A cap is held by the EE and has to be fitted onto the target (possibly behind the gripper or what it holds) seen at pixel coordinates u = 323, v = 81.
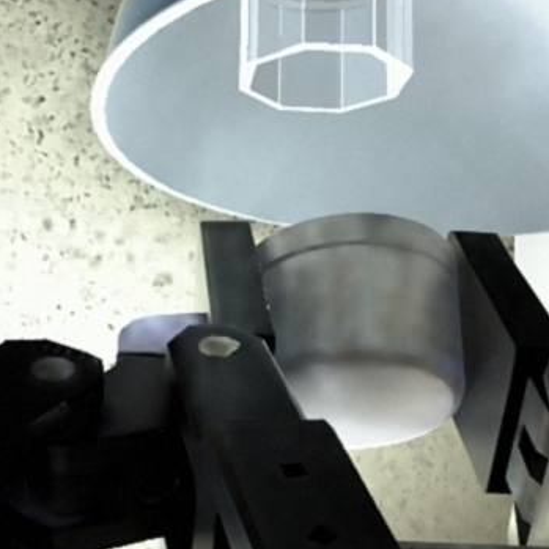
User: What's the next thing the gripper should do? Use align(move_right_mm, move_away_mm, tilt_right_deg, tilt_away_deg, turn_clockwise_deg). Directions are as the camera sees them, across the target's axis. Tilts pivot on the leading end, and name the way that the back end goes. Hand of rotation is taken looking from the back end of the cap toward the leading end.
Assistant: align(-3.6, 0.1, -3, 19, 0)
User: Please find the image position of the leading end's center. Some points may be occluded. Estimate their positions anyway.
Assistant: [345, 274]
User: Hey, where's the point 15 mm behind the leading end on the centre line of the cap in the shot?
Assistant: [351, 364]
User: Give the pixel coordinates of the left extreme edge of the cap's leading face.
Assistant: [237, 279]
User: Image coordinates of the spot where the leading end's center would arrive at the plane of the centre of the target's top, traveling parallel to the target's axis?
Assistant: [347, 80]
